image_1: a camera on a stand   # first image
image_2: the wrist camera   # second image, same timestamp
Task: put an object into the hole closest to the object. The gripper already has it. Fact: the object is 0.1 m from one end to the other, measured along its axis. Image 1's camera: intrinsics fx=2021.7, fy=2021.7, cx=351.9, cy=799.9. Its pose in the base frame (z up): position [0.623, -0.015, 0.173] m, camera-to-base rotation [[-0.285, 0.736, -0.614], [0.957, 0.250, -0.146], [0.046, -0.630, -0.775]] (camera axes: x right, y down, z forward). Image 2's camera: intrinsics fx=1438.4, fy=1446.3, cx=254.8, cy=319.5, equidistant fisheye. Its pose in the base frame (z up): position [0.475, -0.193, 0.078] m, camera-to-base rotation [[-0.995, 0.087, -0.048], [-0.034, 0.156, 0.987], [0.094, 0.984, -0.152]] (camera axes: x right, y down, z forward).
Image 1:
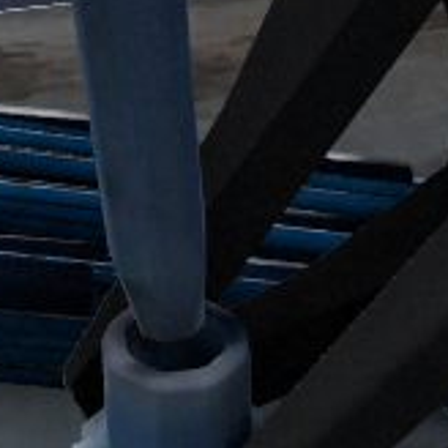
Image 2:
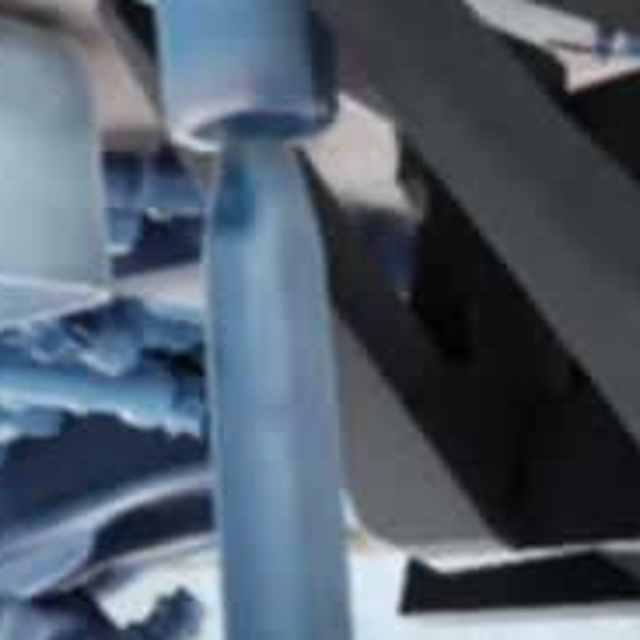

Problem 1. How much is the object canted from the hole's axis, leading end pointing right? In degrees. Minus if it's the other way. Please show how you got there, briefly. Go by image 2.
Leading end at (255,151)
30 mm back along its center line: (279,501)
If it were straight, that would be at (289,502)
The difference has a component of 9.4 px left
At about 12.15 px/mm, that's 9.4 / 12.15 = 0.8 mm
Its rear end leans asin(0.8 / 30) = 2° that way, so its leading end points right
So: +2
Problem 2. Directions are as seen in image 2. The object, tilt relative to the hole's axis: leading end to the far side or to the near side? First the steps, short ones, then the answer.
If it were straight, the object would be seen about 75° from end-on
It's seen about 71° from end-on
Its rear end leans 75 - 71 = 4° to the near side, so its leading end points to the far side
So: Far side
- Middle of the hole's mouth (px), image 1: (175,338)
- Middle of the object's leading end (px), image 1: (170,320)
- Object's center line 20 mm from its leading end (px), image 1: (151,146)
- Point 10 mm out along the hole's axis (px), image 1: (173,256)
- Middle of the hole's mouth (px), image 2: (253,128)
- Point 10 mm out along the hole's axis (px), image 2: (264,241)
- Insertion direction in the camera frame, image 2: [-0.09, -0.98, 0.15]
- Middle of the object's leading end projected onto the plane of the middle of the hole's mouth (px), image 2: (252,127)
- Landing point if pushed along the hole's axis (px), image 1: (171,338)
